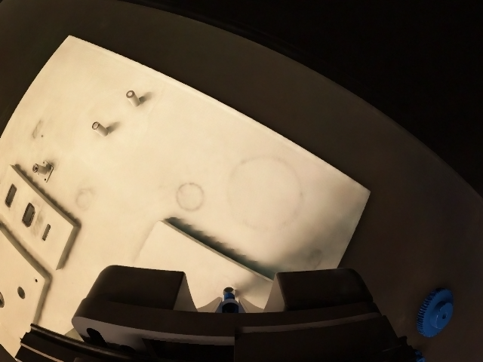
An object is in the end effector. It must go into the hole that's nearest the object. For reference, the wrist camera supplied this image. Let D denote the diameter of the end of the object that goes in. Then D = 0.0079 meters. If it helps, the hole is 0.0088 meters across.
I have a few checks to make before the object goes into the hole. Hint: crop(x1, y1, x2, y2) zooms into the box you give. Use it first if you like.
crop(180, 230, 280, 330)
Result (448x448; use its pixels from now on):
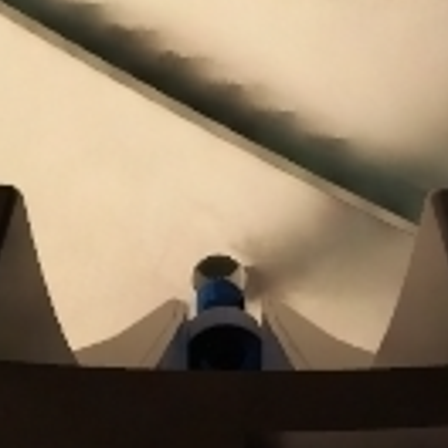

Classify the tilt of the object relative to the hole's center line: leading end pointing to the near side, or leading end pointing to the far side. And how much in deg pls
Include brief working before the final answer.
If it were straight, the object would be seen about 19° from end-on
It's seen about 20° from end-on
Its tail end leans 20 - 19 = 1° to the far side, so its leading end points to the near side
So: 1 degree to the near side

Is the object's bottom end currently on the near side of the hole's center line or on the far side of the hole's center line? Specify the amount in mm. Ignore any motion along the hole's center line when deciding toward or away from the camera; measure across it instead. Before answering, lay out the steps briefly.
Leading end at (219, 299), hole at (218, 279)
Gap along the axis ≈ 5.0 mm
Pushed straight in, it lands at (219, 290)
Its miss has a component of 11.1 px to the far side
Scale that way ≈ 5.38 px/mm
Offset = 11.1 / 5.38 = 2.1 mm
So: 2.1 mm to the far side

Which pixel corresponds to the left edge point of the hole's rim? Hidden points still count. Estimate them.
(192, 281)

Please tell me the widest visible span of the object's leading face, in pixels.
48

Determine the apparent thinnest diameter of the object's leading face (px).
43

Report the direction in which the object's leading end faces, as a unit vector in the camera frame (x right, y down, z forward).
[-0.08, 0.13, 0.99]

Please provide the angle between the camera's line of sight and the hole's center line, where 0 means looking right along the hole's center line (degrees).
18

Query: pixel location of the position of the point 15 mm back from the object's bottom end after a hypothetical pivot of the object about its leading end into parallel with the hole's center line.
(223, 329)
